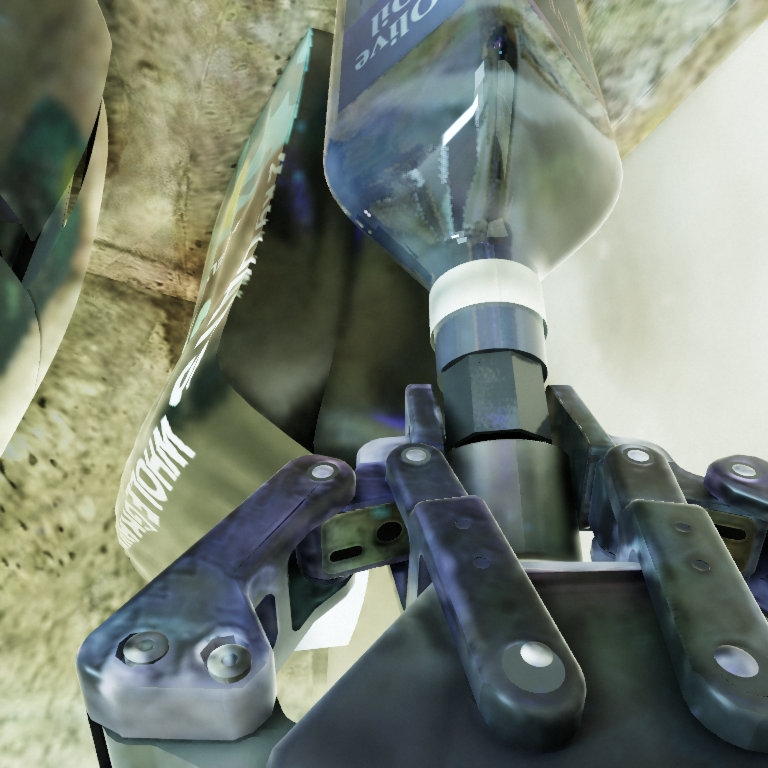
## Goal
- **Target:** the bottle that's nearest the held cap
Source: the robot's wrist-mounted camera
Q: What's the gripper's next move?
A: Swing the held cap's back end 3° toward the viewer, pivoting on its leading end. Then guide it straight on.

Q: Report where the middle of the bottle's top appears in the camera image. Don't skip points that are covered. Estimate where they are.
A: (499, 452)

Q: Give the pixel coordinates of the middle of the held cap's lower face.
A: (501, 464)

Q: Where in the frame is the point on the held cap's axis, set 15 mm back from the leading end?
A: (506, 525)

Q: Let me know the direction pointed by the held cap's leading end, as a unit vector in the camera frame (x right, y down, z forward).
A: [0.01, -0.89, 0.46]

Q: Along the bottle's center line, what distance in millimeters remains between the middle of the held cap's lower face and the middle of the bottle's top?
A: 2.9 mm

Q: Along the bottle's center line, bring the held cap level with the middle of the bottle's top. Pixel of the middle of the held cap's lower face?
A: (500, 453)
